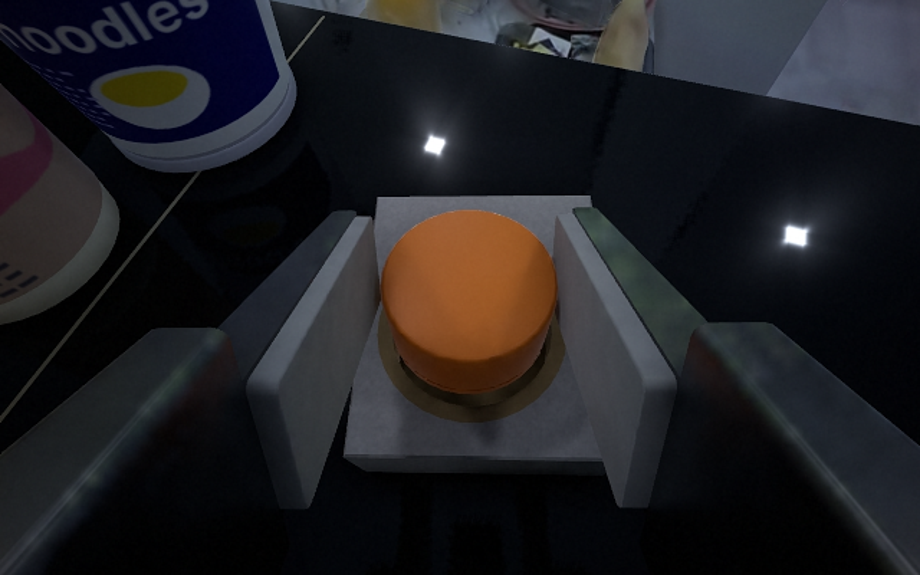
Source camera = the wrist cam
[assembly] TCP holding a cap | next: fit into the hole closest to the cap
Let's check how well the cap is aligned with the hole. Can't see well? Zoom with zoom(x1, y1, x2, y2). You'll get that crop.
zoom(280, 170, 650, 540)
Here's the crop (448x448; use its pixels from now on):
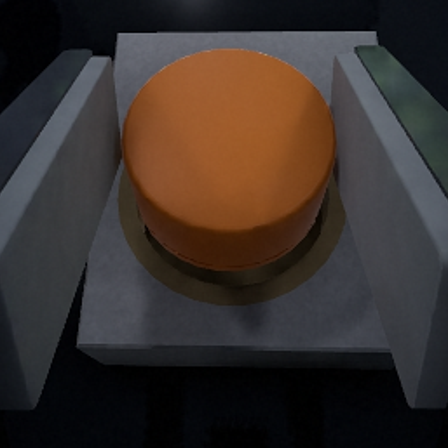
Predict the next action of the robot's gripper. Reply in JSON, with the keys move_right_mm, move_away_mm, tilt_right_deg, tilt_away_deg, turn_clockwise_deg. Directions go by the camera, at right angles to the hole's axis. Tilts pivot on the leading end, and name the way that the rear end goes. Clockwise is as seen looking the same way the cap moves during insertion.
{"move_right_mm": 0.5, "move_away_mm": 3.1, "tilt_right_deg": -1, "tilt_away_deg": 0, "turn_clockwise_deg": 0}
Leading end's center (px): (228, 180)
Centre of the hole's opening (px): (231, 190)
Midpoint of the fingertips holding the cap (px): (223, 106)
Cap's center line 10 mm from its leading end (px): (228, 154)
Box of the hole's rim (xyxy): [135, 108, 328, 285]
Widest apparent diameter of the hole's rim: 193 px
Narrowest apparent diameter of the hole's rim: 176 px
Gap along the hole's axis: 11 mm
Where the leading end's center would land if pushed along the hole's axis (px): (229, 204)
